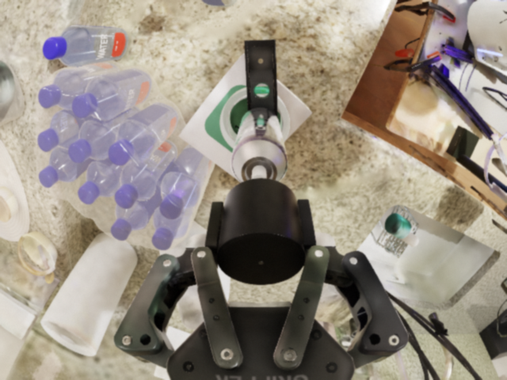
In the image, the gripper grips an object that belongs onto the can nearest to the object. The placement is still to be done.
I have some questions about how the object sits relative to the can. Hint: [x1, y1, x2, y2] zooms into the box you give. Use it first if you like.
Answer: [210, 140, 330, 260]
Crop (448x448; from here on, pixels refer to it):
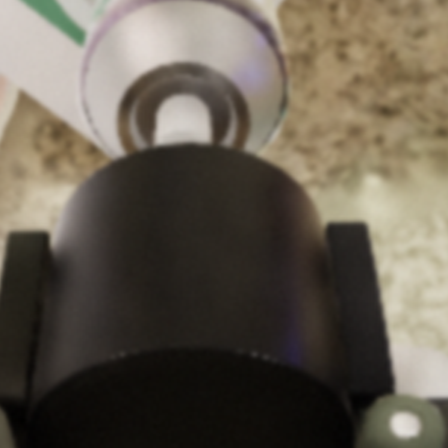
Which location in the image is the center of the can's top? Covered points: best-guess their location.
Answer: (182, 154)
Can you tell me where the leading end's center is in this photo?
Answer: (189, 253)
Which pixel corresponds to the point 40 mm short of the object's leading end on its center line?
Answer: (189, 422)
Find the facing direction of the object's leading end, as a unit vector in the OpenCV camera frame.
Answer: [0.02, -0.62, 0.79]
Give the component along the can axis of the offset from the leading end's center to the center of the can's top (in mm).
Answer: 28 mm
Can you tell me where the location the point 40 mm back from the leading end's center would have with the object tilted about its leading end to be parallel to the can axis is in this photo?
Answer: (188, 397)
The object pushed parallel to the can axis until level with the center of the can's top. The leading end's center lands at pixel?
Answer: (190, 179)
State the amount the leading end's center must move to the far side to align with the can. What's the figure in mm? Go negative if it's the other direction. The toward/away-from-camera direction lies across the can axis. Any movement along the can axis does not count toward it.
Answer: -6
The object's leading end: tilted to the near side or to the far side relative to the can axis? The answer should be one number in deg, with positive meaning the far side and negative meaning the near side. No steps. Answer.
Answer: -8
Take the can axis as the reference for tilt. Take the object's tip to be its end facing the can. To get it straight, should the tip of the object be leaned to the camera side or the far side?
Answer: Lean it 8° to the far side.
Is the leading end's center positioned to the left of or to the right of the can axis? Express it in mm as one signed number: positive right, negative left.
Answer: +2
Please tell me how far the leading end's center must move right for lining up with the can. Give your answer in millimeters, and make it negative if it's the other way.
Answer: -2
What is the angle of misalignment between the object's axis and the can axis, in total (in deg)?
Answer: 8°
